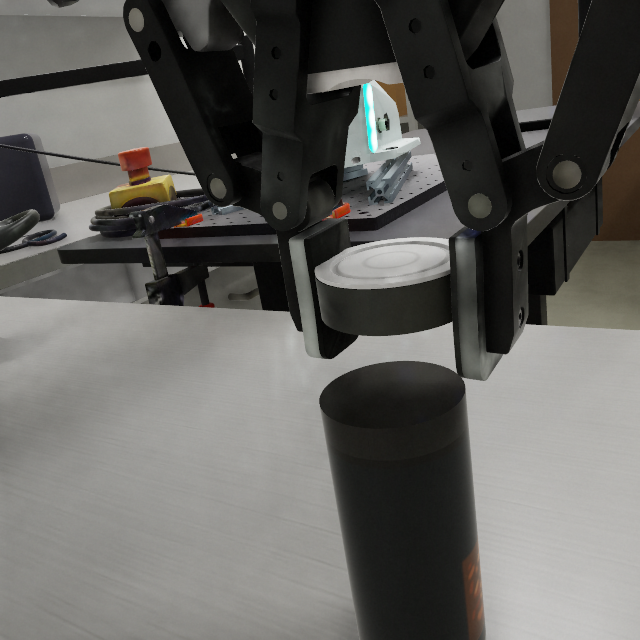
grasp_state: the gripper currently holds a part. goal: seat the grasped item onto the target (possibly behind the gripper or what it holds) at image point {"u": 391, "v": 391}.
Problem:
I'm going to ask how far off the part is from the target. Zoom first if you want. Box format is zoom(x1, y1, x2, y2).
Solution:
zoom(240, 220, 520, 500)
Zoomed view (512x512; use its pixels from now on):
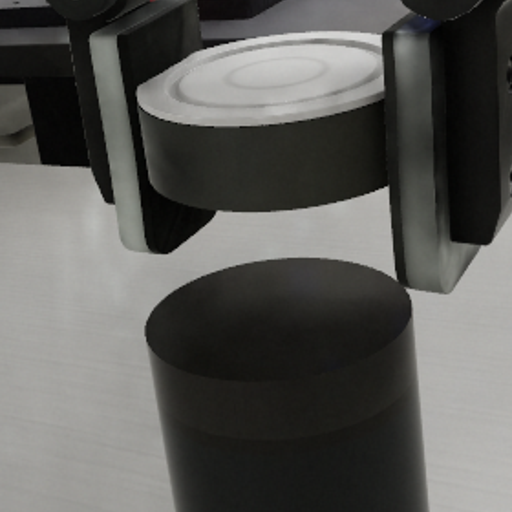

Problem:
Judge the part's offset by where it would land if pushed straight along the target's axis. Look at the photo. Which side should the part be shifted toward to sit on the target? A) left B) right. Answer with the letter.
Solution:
A

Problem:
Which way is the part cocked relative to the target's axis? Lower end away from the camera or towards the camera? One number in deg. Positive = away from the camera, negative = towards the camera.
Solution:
1

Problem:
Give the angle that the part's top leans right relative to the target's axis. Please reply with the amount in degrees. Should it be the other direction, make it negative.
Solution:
0

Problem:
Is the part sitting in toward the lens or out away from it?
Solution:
out
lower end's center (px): (286, 155)
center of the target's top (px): (276, 312)
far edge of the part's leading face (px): (279, 113)
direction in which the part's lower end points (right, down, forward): [0.15, 0.92, 0.35]
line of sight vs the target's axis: 63 degrees
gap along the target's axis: 24.0 mm
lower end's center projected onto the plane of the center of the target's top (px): (304, 303)
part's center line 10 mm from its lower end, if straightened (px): (278, 90)
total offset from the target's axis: 4.8 mm
